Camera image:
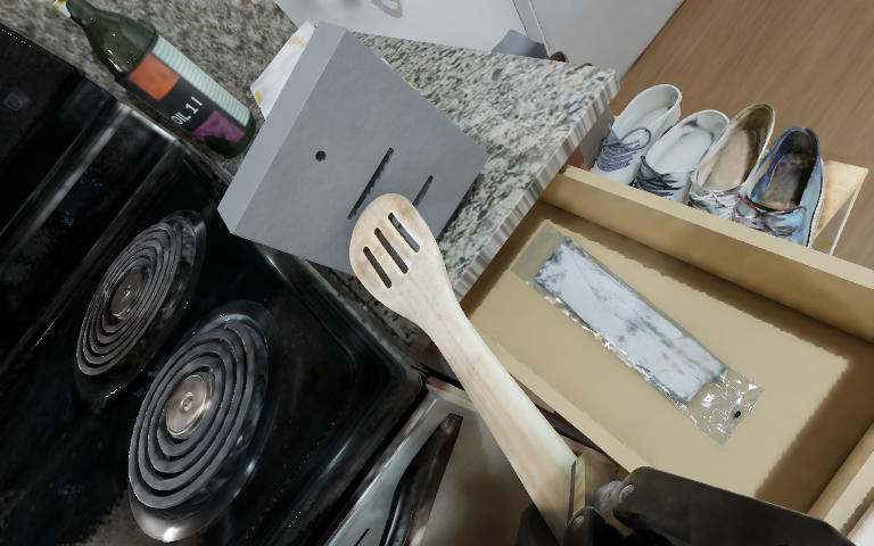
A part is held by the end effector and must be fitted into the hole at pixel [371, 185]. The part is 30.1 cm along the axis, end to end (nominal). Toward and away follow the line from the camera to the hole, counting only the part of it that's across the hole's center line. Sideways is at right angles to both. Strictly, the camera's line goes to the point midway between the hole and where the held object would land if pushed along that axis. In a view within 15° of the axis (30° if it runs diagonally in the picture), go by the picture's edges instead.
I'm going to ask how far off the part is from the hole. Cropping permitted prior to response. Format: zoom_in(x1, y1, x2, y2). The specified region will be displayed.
zoom_in(300, 0, 710, 410)
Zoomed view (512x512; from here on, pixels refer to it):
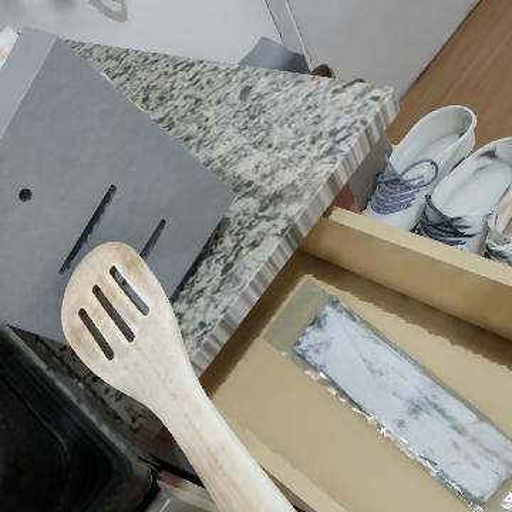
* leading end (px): (80, 265)
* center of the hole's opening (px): (89, 231)
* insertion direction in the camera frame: [-0.56, -0.50, 0.66]
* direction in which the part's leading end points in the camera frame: [-0.45, -0.59, 0.67]
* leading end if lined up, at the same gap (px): (100, 240)
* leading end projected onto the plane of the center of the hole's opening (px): (69, 255)
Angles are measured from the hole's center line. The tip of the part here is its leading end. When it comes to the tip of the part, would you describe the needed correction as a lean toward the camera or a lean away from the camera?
Toward
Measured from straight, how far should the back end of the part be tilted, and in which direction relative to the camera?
1.7°, away from the camera
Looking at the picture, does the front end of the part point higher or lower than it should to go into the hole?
higher
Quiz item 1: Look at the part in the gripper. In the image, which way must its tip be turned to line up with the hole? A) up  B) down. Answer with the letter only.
B
